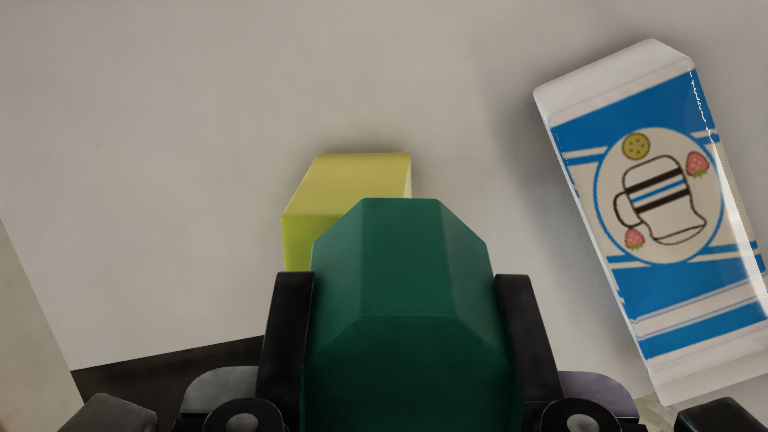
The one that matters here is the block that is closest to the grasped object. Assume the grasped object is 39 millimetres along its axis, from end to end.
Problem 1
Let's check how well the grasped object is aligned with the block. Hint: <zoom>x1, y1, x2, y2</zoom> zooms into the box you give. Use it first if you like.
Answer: <zoom>230, 52, 610, 432</zoom>
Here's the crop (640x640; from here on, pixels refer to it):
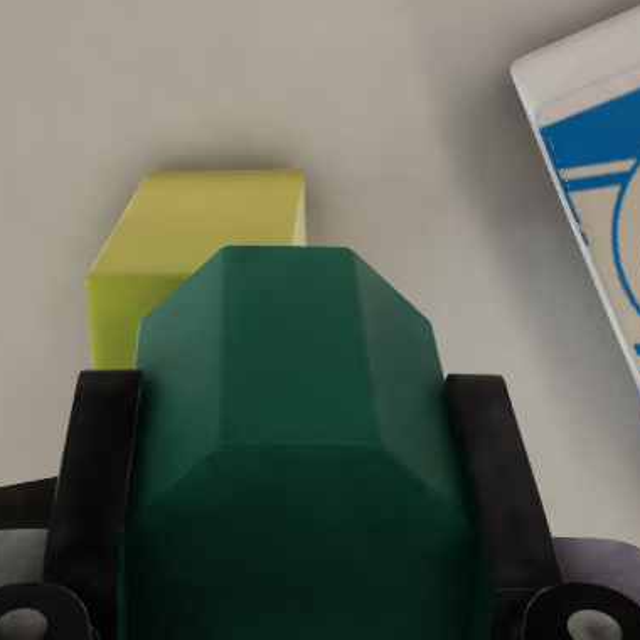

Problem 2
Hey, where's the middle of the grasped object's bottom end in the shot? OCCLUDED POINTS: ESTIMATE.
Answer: [285, 371]

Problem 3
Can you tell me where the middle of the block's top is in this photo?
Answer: [189, 368]

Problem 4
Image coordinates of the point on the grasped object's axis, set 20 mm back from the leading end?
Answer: [291, 469]

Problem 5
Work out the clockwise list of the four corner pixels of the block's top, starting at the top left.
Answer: [81, 275], [287, 273], [293, 457], [97, 457]

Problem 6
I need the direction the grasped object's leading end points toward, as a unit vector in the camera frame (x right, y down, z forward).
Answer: [-0.02, -0.51, 0.86]

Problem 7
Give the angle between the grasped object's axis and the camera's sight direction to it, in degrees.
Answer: 35°

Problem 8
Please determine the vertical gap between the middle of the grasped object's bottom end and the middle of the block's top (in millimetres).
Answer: 22.5 mm

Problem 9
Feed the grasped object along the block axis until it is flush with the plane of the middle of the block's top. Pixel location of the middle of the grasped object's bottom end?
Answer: [294, 309]

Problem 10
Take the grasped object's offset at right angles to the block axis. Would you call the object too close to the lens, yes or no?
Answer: Yes

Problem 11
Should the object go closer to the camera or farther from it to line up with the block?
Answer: Farther

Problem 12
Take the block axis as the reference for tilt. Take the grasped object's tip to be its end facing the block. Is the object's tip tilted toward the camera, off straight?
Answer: Yes.

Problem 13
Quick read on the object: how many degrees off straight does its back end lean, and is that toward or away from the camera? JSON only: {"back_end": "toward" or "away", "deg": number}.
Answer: {"back_end": "away", "deg": 10}

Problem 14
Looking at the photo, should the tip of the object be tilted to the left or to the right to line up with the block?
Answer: To the right.

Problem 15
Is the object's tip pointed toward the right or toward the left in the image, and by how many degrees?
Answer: Toward the left, 7°
